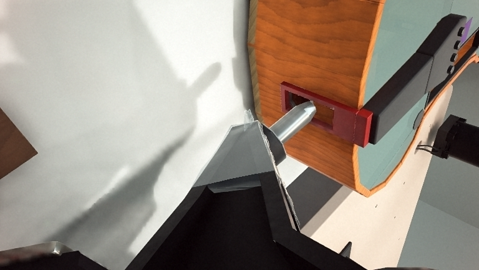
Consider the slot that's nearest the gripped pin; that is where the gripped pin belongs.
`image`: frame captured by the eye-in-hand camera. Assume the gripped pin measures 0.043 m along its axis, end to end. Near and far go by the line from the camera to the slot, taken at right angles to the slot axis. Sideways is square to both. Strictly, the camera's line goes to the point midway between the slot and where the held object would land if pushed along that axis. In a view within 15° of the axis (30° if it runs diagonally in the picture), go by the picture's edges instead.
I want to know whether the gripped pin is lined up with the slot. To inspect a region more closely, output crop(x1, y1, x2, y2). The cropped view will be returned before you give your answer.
crop(240, 10, 400, 170)
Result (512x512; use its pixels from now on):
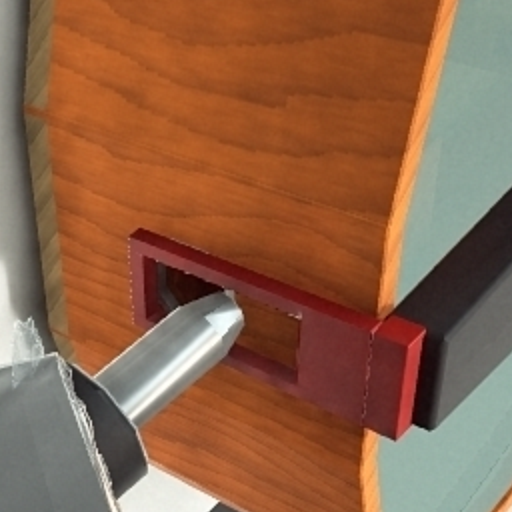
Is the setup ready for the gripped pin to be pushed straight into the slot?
Not yet. Tilt the gripped pin's tail end 17.8 deg to the near side, pivoting on its leading end. Move the gripped pin 13.4 mm to the far side. Then push it straight in.
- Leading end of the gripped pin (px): (230, 307)
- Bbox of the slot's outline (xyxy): [147, 259, 296, 380]
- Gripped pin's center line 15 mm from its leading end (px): (141, 381)
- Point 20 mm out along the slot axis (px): (126, 396)
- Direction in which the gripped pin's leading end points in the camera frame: [0.76, -0.62, 0.19]
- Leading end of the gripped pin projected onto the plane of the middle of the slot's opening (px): (269, 274)
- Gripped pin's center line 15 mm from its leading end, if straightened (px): (155, 371)
